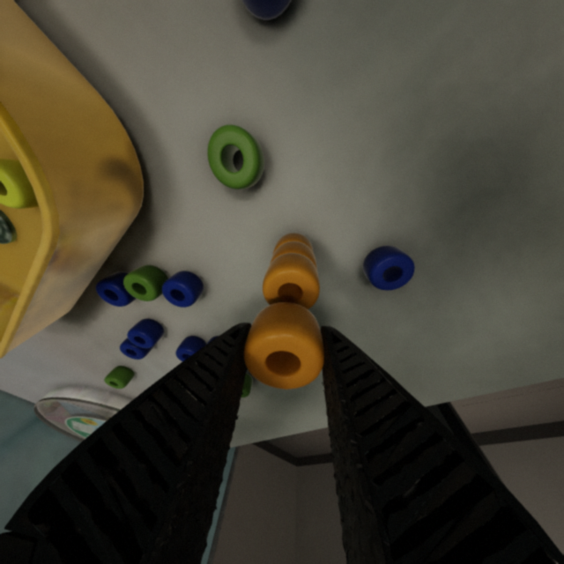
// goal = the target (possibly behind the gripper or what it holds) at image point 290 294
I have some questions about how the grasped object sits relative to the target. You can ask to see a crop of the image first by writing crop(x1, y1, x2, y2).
crop(190, 230, 360, 400)
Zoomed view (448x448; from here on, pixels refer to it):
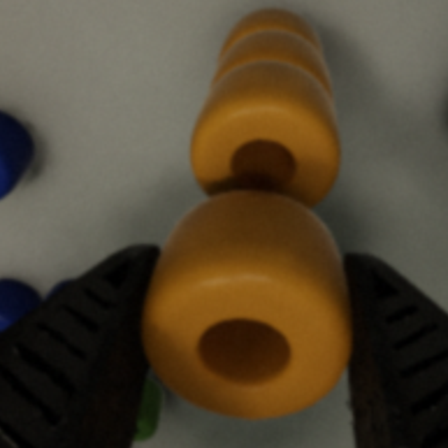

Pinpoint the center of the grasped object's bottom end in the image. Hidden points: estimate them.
(252, 255)

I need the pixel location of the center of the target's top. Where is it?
(263, 168)

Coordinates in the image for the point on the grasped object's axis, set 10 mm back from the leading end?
(248, 301)

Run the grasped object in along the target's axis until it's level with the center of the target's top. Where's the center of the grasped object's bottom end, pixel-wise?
(257, 204)

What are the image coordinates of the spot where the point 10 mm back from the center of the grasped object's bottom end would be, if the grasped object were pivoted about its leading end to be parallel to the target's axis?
(246, 307)

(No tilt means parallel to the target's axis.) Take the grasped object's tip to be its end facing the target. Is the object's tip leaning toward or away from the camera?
It's leaning away from the camera.

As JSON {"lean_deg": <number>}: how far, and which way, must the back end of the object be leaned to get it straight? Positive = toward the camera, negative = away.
{"lean_deg": -7}

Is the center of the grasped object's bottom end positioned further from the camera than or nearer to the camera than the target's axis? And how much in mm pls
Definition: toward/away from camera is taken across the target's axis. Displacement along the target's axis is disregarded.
8.2 mm further

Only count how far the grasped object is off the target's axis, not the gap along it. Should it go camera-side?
Yes.

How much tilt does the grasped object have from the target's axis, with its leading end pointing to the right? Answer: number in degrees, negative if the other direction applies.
-1
